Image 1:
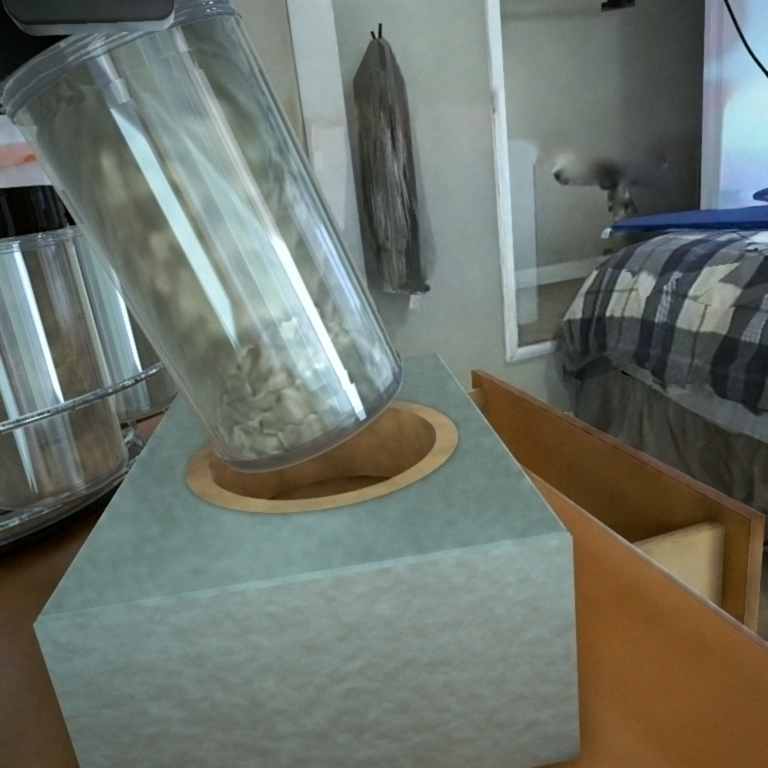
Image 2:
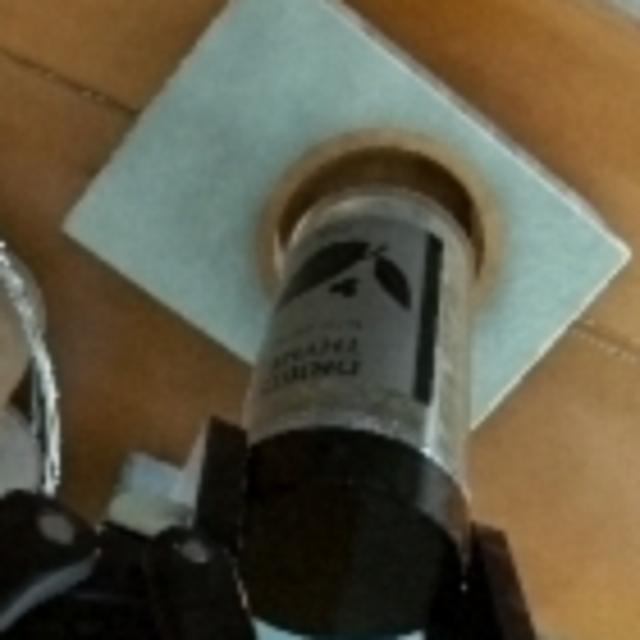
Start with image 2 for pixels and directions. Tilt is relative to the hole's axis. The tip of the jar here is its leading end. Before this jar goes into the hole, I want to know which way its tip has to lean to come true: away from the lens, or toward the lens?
Away from the lens

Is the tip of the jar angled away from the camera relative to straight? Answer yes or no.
no

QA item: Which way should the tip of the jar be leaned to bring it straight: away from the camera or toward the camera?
The tip should be leaned 14° away from the camera.

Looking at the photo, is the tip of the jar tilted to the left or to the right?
To the right.

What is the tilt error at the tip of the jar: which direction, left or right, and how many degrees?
Right, 12°

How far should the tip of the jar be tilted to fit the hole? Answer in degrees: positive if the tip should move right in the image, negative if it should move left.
-12°
